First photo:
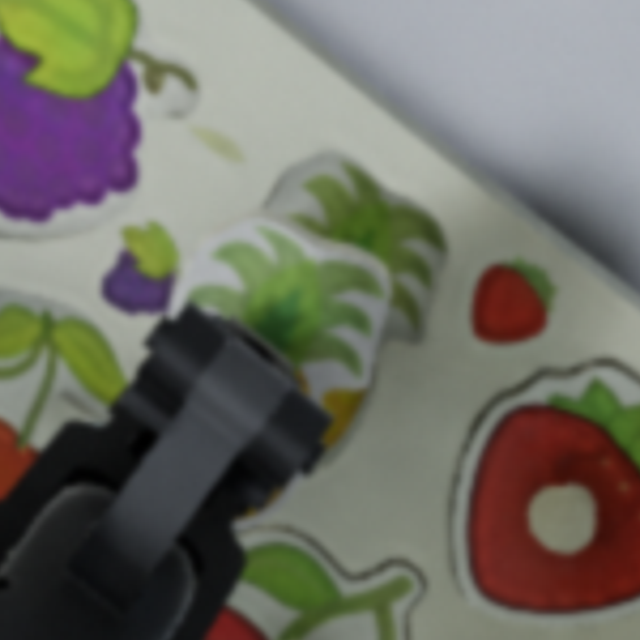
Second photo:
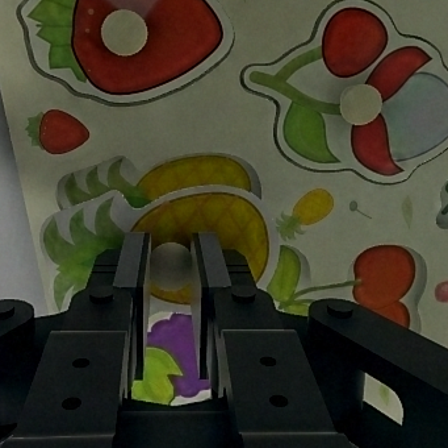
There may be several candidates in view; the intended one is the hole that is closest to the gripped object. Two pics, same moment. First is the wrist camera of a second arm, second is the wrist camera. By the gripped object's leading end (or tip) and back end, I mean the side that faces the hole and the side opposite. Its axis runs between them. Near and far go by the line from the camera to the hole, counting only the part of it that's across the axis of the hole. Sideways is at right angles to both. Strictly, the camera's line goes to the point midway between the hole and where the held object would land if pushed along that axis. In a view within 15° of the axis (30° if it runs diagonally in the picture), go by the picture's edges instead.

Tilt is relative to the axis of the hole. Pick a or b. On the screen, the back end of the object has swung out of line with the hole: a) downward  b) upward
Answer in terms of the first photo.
a

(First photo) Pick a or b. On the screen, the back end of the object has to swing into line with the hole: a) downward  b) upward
b

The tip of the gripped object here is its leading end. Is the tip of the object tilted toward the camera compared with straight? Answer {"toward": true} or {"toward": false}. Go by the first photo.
{"toward": false}

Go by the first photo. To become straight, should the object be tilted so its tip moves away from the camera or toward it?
It should be tilted so its tip moves toward the camera.

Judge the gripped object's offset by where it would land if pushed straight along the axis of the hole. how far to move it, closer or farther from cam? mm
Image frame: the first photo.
farther, 1 mm

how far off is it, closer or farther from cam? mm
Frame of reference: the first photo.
closer, 1 mm

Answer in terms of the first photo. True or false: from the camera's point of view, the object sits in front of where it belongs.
True

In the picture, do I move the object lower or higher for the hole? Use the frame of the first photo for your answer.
Move it higher in the picture.
